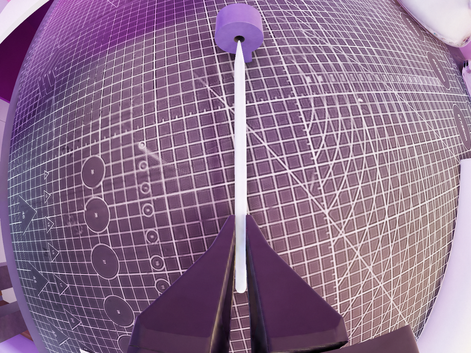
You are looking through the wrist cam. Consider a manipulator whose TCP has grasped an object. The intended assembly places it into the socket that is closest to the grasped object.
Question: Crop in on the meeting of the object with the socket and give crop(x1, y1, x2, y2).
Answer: crop(180, 10, 280, 110)
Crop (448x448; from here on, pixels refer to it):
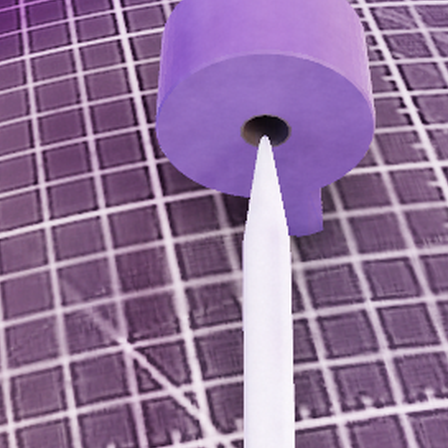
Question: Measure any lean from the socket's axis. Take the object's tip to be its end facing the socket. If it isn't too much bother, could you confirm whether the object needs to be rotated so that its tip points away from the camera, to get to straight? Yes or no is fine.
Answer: Yes
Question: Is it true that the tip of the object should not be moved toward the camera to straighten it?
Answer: Yes
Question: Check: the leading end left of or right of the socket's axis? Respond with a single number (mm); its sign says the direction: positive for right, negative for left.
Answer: -0.2
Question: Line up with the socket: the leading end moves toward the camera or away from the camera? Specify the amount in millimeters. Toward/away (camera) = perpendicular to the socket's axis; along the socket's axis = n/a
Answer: 1.6 mm away
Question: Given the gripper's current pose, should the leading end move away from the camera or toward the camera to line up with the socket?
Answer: Away
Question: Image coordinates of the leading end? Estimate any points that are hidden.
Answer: [264, 137]
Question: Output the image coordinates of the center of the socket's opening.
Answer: [265, 131]
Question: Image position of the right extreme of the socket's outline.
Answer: [289, 131]
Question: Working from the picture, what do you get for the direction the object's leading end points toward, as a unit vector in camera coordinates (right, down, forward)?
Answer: [-0.01, -1.00, 0.01]
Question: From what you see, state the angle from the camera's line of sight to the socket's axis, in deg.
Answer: 44
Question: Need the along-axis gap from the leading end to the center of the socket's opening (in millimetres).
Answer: 3.0
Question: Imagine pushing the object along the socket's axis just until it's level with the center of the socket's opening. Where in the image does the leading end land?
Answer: [264, 124]
